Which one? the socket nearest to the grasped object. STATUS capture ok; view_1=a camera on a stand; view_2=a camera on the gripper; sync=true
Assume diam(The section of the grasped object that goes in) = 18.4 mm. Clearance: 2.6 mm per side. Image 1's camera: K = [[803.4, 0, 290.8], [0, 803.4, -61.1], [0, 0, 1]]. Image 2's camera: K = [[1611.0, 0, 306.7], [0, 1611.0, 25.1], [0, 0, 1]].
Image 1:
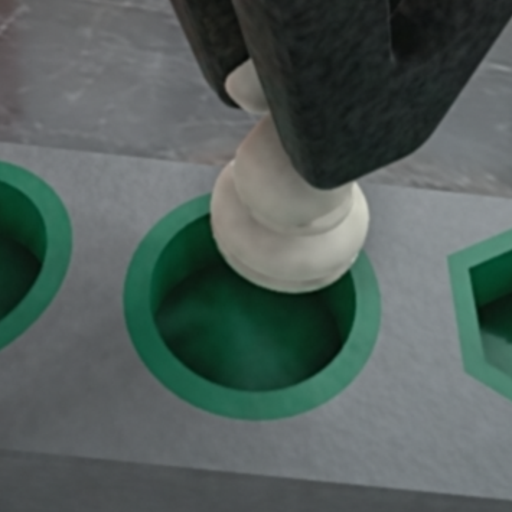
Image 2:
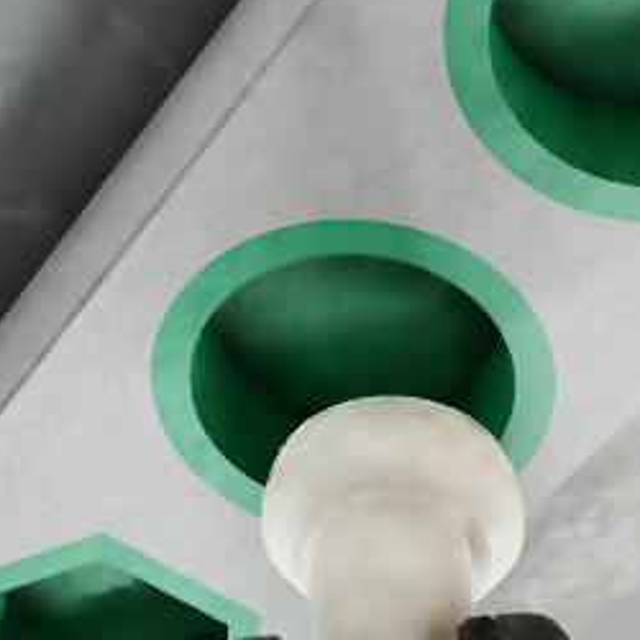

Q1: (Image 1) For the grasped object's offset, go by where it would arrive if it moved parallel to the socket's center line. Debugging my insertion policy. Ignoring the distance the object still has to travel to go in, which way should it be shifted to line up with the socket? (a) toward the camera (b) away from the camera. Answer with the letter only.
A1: a

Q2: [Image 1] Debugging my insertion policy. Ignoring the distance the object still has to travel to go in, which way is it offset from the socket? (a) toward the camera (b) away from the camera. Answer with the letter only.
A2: b

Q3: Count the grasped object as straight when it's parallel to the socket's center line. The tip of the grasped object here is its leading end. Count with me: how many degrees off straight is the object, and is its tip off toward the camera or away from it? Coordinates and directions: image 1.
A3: 3.0 degrees, toward the camera.

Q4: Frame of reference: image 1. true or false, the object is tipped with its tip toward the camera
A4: true

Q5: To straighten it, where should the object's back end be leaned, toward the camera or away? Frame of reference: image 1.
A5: It should be leaned toward the camera.

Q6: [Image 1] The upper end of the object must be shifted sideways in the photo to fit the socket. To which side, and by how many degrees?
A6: Left, 2.8°

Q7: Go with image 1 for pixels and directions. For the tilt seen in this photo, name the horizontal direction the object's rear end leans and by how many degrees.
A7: Right, 2.8°

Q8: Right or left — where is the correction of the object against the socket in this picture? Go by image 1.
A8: Left

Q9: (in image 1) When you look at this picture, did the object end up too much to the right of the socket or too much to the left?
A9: right

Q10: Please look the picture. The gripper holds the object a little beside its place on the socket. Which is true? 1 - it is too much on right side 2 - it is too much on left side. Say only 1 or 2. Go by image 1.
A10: 1
